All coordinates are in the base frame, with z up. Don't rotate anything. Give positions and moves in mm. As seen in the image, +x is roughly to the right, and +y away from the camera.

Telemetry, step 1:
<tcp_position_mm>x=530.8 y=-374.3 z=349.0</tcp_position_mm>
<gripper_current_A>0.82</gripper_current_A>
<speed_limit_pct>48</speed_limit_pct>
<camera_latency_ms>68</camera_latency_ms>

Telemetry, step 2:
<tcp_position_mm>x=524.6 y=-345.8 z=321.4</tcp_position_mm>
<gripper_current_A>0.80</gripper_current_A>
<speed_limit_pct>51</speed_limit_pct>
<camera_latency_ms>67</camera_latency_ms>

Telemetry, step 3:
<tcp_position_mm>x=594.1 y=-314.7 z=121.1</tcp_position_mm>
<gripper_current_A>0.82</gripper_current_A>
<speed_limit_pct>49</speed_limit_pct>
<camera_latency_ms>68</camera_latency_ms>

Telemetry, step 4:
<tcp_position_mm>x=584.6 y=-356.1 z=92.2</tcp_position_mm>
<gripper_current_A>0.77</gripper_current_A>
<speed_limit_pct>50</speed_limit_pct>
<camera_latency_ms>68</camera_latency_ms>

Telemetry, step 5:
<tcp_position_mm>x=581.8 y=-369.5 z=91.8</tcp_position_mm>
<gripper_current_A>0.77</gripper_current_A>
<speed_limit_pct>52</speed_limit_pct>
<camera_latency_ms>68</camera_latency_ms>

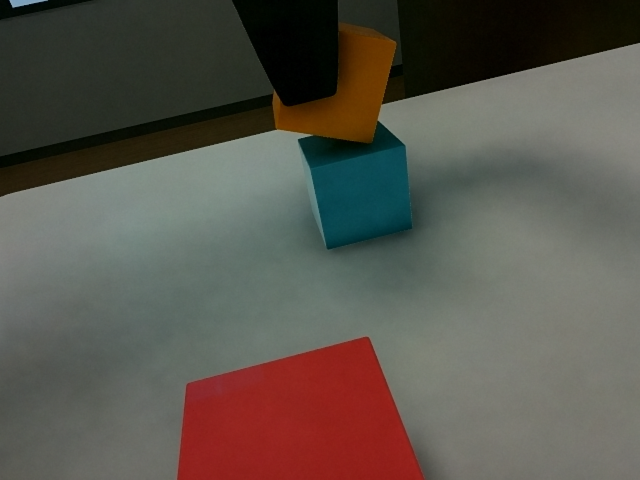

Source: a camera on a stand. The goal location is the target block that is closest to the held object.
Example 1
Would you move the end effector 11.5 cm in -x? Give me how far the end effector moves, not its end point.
x=-115.0 y=0.0 z=0.0
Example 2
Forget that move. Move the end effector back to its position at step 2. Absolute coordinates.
x=524.6 y=-345.8 z=321.4
